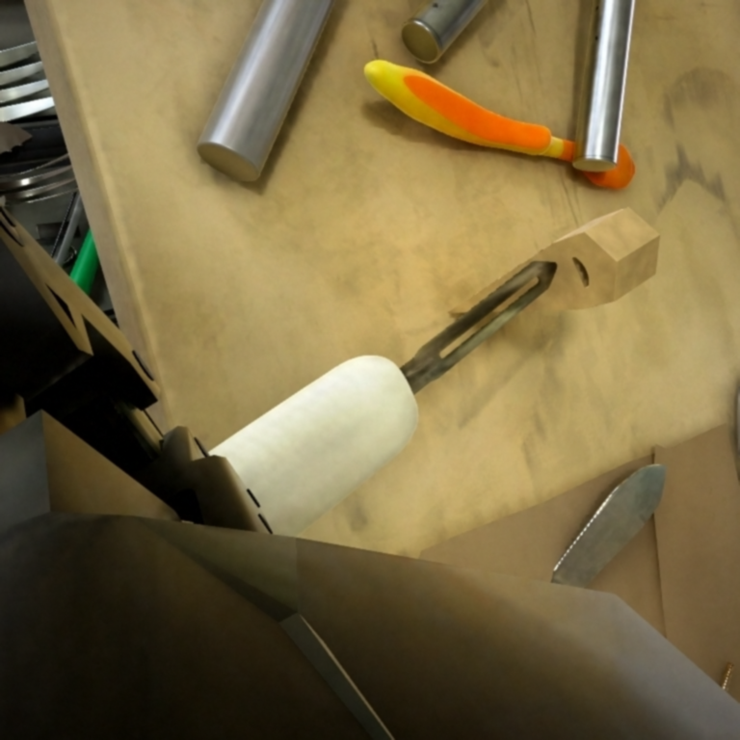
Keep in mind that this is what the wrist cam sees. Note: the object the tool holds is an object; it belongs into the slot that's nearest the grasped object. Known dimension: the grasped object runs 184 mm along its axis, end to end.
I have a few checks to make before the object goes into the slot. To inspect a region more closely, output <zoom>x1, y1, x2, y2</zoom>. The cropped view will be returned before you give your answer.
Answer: <zoom>470, 210, 610, 350</zoom>
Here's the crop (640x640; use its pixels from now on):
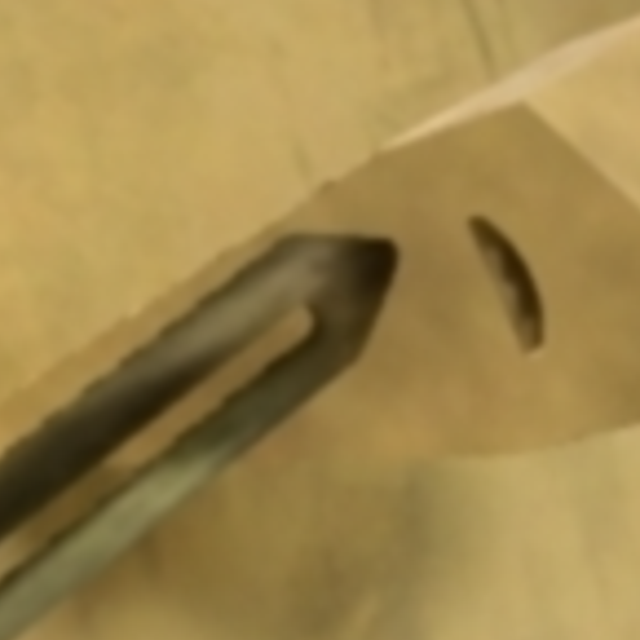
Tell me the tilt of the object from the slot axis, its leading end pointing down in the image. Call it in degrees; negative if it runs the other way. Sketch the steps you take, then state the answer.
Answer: Leading end at (394, 248)
30 mm back along its center line: (102, 462)
If it were straight, that would be at (103, 417)
The difference has a component of 38.1 px down in the image
At about 15.86 px/mm, that's 38.1 / 15.86 = 2.4 mm
Its rear end leans asin(2.4 / 30) = 5° that way, so its leading end points up in the image
Final answer: -5
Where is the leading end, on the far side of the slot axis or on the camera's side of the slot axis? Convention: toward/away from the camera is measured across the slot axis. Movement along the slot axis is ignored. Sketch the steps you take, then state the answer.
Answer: Leading end at (394, 248), slot at (514, 283)
Gap along the axis ≈ 6.9 mm
Pushed straight in, it lands at (456, 211)
Its miss has a component of 12.4 px away from the camera
Scale that way ≈ 11.51 px/mm
Offset = 12.4 / 11.51 = 1.1 mm
Final answer: Far side
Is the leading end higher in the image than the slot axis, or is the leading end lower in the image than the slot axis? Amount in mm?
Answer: 6.2 mm higher
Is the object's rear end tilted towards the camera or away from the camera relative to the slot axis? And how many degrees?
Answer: 5° away
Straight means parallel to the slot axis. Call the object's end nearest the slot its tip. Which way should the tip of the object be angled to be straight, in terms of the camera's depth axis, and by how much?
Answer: Away from the camera, 5°
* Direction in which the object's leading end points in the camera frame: [0.73, -0.52, 0.45]
